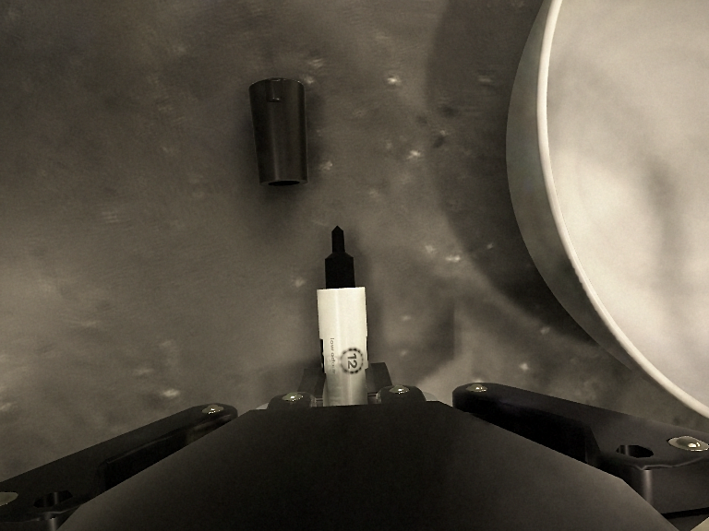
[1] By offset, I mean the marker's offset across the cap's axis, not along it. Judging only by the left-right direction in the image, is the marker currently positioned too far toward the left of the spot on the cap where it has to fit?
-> No
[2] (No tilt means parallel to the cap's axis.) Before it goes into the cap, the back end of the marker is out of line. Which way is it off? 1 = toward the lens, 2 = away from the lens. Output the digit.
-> 1
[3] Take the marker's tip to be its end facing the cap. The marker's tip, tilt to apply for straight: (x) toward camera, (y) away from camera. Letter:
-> x
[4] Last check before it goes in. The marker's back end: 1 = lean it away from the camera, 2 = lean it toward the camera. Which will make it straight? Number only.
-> 1
